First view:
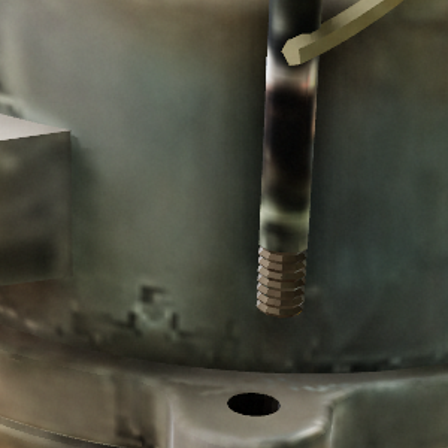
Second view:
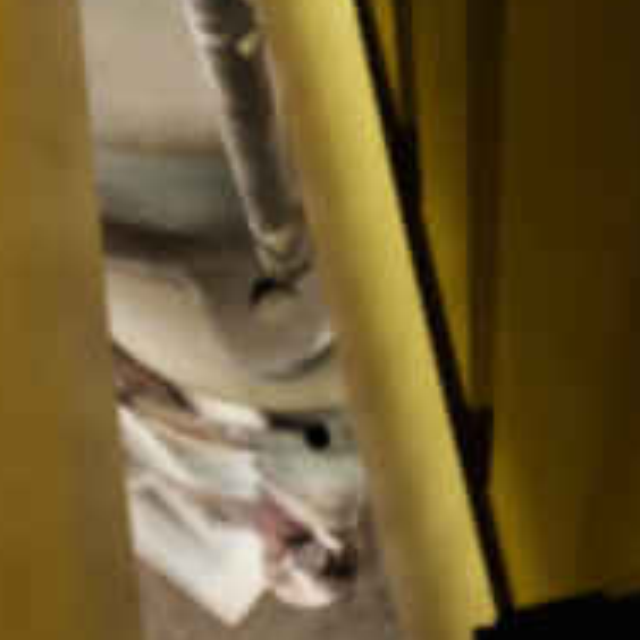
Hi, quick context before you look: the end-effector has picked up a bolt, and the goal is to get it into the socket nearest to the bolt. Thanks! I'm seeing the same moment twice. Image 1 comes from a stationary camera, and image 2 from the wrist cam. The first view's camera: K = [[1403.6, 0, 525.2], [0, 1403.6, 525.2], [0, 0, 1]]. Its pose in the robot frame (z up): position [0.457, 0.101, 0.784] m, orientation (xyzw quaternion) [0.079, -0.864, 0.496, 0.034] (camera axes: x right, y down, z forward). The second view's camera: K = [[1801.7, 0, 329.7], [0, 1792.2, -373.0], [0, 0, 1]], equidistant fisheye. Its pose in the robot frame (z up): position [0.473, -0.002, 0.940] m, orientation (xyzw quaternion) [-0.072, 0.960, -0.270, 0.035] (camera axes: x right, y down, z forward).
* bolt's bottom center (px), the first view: [280, 310]
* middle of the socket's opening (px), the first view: [253, 404]
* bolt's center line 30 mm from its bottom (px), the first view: [294, 30]
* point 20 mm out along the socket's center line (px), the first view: [261, 235]
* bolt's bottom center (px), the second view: [287, 264]
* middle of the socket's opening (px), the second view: [273, 298]
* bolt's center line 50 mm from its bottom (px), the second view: [259, 157]
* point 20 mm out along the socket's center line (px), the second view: [263, 268]
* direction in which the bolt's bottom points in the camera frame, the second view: [0.03, 0.53, 0.85]
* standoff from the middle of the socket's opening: 11 mm
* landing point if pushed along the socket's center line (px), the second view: [291, 280]
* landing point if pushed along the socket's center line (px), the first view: [275, 397]
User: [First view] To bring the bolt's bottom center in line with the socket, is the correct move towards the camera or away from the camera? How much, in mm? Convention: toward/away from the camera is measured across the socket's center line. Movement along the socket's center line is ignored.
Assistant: towards, 2 mm
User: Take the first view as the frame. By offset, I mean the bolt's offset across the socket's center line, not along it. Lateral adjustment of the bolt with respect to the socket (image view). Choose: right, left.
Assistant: Left
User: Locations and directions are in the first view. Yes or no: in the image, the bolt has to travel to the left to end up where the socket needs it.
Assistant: Yes
